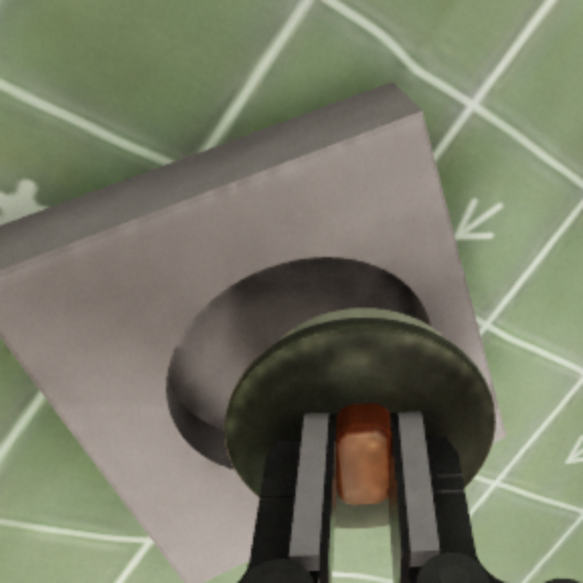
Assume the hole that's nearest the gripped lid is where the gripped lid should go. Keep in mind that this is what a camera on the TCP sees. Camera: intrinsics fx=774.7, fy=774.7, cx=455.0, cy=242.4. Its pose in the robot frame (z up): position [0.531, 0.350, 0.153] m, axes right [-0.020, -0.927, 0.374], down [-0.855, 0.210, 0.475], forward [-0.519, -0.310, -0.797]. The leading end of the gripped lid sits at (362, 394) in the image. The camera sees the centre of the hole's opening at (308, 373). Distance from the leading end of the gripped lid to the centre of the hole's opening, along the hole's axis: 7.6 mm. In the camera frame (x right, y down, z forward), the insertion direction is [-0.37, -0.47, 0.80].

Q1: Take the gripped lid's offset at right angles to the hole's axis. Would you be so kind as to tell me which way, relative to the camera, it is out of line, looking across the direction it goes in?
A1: Away from the camera

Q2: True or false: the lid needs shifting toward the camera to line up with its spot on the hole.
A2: True

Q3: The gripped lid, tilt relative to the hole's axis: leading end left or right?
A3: Right

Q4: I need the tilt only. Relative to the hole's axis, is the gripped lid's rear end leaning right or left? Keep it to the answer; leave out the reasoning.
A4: Left

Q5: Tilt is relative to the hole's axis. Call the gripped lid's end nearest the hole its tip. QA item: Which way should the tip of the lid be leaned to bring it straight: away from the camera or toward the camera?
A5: The tip should be leaned 5° toward the camera.

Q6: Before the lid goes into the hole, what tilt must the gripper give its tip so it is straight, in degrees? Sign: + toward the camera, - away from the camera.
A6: +5°

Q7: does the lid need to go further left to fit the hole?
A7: yes

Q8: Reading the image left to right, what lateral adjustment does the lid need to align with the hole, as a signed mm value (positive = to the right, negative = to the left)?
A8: -9.8 mm

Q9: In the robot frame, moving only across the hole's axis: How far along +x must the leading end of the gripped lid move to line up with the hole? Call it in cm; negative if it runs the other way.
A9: 0.39

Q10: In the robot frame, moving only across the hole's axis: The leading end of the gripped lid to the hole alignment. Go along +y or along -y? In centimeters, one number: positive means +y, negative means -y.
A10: 1.07

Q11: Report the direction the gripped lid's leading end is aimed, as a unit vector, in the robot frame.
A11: [-0.03, -0.27, -0.96]

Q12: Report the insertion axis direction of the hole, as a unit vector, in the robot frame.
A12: [0.00, 0.00, -1.00]

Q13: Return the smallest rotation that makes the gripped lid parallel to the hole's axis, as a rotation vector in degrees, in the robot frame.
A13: [16, -2, 0]

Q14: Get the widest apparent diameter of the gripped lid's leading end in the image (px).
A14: 211

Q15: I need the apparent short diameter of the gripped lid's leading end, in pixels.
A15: 163

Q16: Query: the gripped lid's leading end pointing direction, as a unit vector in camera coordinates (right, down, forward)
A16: [-0.11, -0.49, 0.87]

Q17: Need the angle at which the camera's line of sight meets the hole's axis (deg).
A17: 40

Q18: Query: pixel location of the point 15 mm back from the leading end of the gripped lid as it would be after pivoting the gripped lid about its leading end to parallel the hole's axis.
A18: (381, 437)

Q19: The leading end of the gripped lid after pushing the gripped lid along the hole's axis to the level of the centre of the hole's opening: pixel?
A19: (353, 374)
